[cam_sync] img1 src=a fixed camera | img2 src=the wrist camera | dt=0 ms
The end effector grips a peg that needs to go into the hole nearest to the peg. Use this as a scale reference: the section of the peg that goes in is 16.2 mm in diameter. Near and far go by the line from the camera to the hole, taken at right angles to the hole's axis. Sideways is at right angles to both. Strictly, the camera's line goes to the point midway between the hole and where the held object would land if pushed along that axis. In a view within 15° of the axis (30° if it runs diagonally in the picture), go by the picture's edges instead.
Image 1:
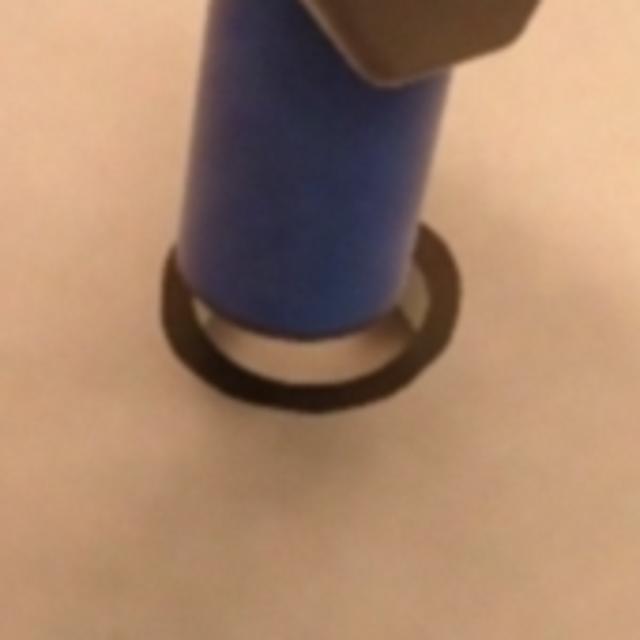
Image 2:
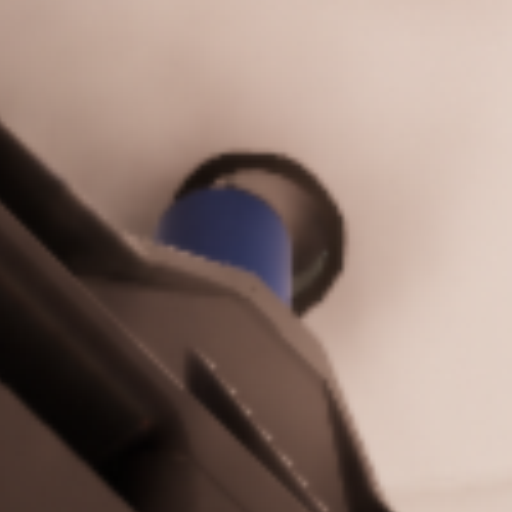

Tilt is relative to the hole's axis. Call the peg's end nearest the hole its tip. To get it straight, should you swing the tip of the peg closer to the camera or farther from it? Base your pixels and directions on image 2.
farther
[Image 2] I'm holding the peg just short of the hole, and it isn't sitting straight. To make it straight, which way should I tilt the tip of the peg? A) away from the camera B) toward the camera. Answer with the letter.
A
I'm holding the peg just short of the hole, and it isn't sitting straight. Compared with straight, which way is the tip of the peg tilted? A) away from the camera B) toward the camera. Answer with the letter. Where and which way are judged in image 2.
B
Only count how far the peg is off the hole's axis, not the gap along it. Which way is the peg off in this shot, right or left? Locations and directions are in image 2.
It's off to the left.
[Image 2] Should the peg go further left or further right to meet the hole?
right
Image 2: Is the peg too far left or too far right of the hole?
left
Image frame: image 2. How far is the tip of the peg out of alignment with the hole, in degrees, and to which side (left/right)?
8 degrees, left
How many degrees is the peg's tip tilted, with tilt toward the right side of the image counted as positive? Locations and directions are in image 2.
-8°
